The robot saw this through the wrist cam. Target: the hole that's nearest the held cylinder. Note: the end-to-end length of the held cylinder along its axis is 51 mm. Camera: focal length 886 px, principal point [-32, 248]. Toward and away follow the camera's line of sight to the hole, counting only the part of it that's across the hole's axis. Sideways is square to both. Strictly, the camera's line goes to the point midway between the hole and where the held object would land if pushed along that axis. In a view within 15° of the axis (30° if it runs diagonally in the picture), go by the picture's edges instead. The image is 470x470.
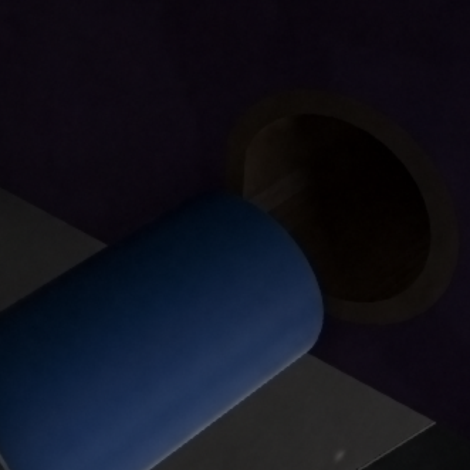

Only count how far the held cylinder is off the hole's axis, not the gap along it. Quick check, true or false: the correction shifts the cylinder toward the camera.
True
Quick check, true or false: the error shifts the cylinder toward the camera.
False
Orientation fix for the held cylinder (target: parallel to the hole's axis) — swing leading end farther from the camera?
Yes
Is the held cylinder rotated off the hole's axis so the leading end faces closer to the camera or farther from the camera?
Closer
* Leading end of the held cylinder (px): [248, 270]
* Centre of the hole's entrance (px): [327, 210]
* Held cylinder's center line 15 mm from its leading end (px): [107, 365]
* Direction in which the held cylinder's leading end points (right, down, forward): [0.81, -0.46, 0.36]
